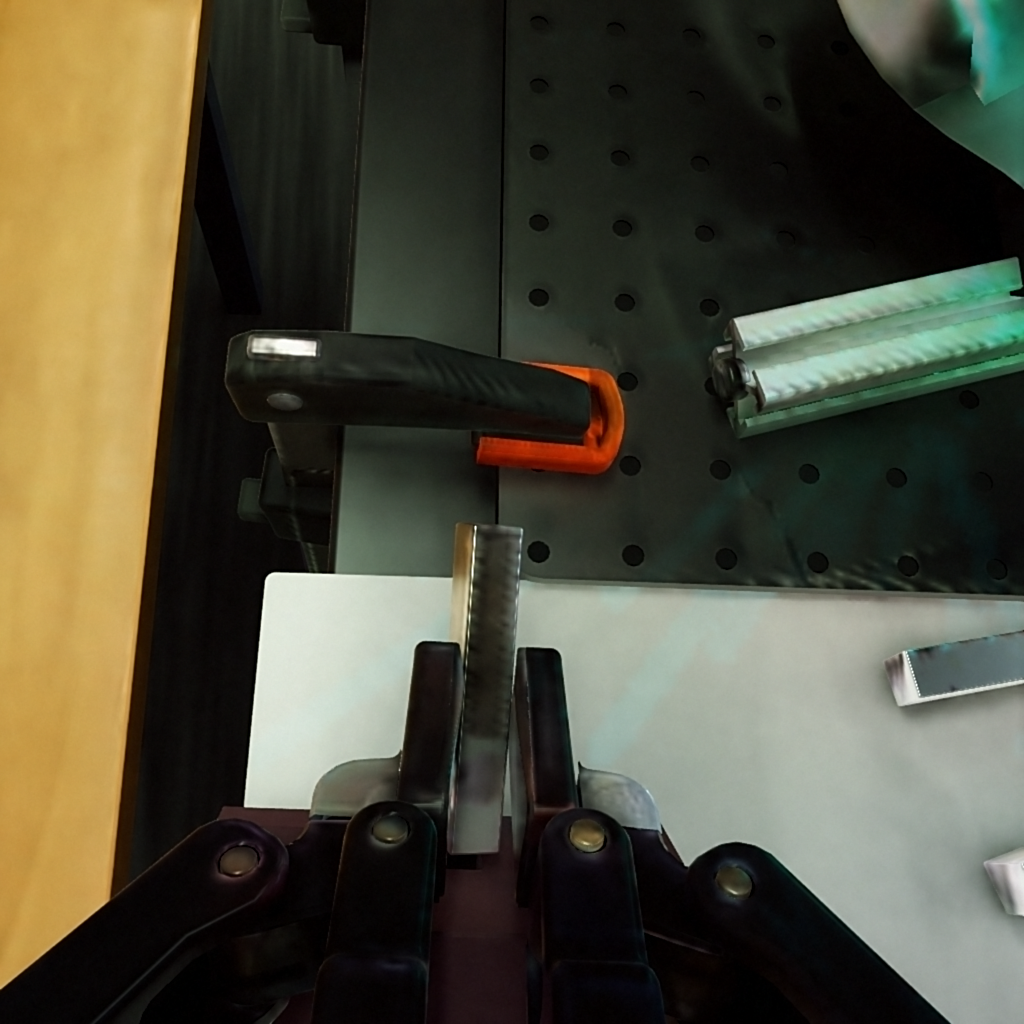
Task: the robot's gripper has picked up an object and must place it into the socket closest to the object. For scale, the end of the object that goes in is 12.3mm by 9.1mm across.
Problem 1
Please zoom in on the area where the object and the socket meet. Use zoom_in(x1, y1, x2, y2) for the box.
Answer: zoom_in(280, 510, 700, 930)
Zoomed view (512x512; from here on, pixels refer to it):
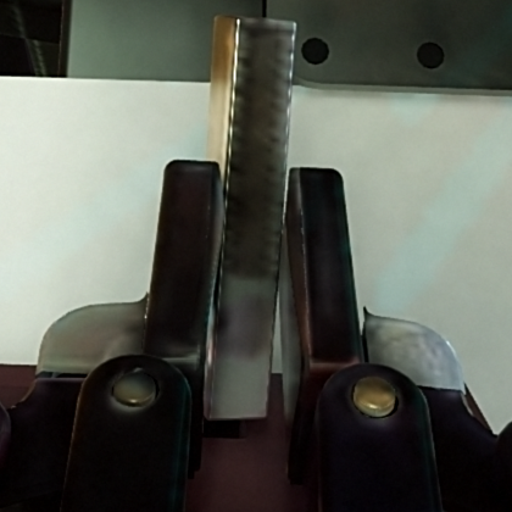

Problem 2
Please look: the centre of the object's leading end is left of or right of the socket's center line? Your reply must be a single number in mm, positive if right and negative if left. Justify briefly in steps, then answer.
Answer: Leading end at (228, 408), socket at (204, 413)
Gap along the axis ≈ 3.3 mm
Pushed straight in, it lands at (226, 429)
Its miss has a component of 23.5 px right
Scale that way ≈ 6.75 px/mm
Offset = 23.5 / 6.75 = 3.5 mm
Answer: +3.5

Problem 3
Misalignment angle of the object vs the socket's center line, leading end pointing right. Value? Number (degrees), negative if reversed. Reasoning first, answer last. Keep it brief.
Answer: Leading end at (228, 408)
50 mm back along its center line: (251, 67)
If it were straight, that would be at (253, 71)
The difference has a component of 2.1 px left
At about 6.98 px/mm, that's 2.1 / 6.98 = 0.3 mm
Its rear end leans asin(0.3 / 50) = 0° that way
Answer: 0

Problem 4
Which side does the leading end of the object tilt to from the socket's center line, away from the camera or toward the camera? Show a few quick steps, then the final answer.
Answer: If it were straight, the object would be seen about 65° from end-on
It's seen about 70° from end-on
Its rear end leans 70 - 65 = 5° away from the camera, so its leading end points toward the camera
Answer: toward

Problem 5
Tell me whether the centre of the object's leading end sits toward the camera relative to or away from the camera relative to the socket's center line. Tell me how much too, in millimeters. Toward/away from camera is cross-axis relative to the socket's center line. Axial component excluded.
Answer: toward, 4.8 mm

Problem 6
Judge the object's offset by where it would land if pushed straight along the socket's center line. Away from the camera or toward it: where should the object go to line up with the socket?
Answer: Away from it

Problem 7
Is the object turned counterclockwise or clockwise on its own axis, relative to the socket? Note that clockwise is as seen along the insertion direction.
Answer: counterclockwise

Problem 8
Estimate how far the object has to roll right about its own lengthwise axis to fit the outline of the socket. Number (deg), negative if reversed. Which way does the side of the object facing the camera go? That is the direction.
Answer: -11

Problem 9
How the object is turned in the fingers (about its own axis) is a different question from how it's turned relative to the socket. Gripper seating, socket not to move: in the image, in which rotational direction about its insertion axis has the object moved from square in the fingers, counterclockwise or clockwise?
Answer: Counterclockwise
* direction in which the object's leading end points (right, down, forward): [-0.07, 1.00, 0.02]
